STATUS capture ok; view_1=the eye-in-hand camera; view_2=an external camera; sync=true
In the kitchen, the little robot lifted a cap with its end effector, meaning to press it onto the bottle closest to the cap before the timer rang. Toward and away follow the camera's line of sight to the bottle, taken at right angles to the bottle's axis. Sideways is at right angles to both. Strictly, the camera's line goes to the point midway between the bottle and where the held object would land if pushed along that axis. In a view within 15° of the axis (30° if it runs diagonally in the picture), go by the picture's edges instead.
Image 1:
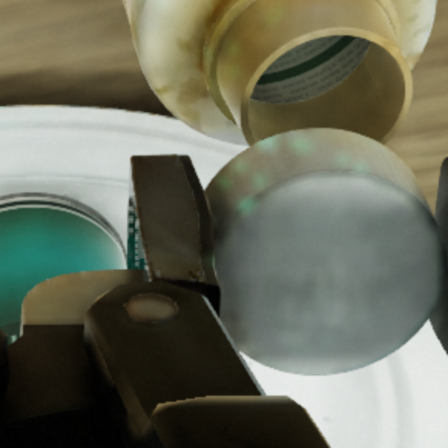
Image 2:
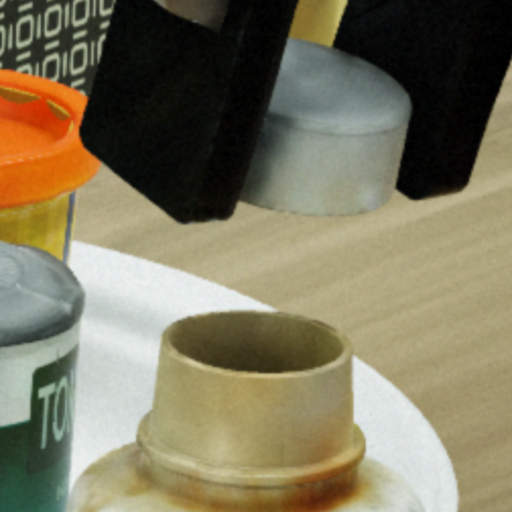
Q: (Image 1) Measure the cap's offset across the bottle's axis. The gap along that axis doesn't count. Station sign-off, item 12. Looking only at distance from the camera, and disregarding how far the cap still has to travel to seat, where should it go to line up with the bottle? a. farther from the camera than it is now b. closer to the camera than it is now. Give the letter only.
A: b

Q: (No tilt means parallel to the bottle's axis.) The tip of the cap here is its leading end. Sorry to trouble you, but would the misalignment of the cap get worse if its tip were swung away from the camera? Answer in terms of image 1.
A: Yes

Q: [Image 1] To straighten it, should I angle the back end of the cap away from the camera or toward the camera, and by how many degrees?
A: Away from the camera, 10 degrees

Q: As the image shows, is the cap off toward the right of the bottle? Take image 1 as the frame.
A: No

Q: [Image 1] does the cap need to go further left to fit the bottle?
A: no
